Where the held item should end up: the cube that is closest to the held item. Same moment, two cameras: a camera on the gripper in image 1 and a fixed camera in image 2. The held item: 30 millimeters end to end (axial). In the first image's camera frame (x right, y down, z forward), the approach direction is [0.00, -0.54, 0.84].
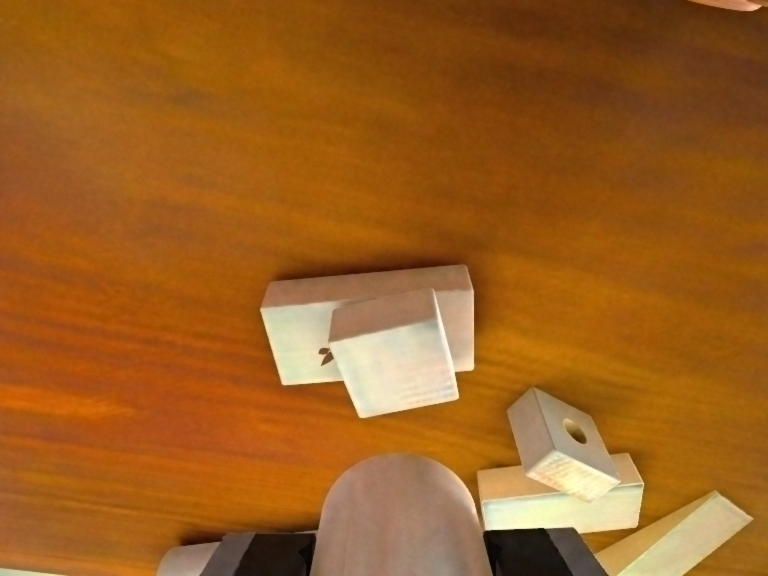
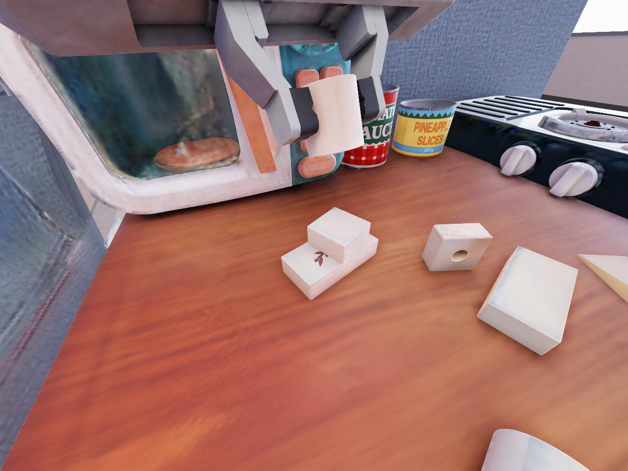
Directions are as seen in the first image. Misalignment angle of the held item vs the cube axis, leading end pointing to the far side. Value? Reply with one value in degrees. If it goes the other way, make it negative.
19
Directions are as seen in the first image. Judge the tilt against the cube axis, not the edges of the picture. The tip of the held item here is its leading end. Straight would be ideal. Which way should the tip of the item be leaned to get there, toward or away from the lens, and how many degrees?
Toward the lens, 19°
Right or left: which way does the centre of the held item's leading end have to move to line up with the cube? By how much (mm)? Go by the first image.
right, 0.4 mm
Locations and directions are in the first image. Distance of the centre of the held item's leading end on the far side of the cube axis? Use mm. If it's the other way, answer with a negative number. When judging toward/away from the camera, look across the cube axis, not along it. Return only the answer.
-4.7
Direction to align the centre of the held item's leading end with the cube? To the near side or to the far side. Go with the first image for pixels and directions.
far side
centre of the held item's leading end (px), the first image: (398, 521)
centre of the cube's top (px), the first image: (395, 372)
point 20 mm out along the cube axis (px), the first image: (397, 430)
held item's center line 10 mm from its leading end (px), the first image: (400, 562)
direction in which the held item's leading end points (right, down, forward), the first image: [0.01, -0.23, 0.97]
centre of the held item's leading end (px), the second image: (336, 150)
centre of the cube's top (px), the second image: (339, 224)
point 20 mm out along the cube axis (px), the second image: (340, 197)
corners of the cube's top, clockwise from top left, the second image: (306, 226), (334, 206), (371, 222), (344, 246)
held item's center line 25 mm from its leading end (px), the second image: (326, 96)
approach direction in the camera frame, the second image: [0.03, 0.76, 0.65]
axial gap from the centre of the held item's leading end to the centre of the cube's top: 45.9 mm
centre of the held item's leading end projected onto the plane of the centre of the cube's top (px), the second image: (333, 221)
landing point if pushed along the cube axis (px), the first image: (393, 359)
